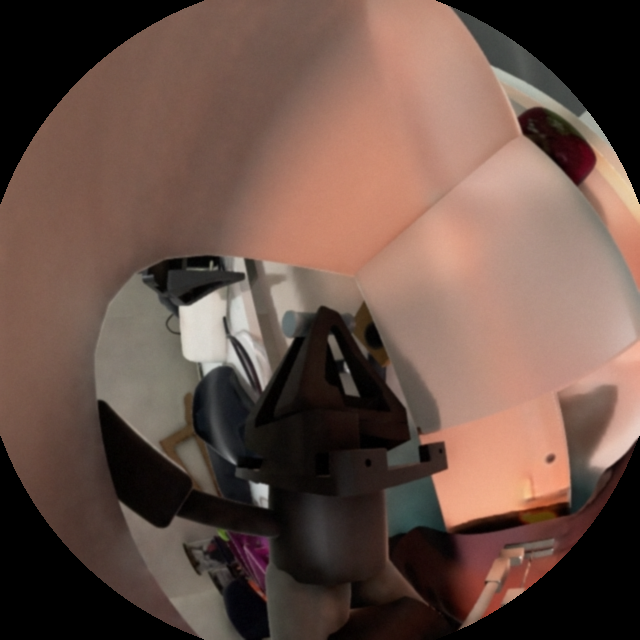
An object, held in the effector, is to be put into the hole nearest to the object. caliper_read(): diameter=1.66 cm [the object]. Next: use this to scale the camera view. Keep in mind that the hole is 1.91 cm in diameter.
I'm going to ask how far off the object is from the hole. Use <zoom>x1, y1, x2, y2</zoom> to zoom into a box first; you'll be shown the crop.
<zoom>280, 230, 420, 370</zoom>
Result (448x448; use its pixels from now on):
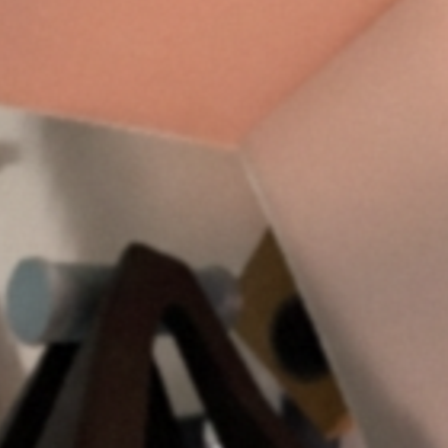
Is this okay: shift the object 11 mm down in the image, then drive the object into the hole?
No. Swing the object's back end 2° down in the image, pivoting on its leading end. Then make that move, and guide it straight in.
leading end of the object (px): (215, 301)
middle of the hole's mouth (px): (303, 338)
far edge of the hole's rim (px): (274, 340)
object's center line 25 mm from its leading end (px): (132, 301)
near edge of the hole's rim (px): (334, 335)
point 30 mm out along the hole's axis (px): (224, 348)
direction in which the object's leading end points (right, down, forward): [0.76, 0.01, 0.65]
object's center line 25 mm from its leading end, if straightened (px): (131, 306)
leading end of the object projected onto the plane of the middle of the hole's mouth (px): (298, 296)
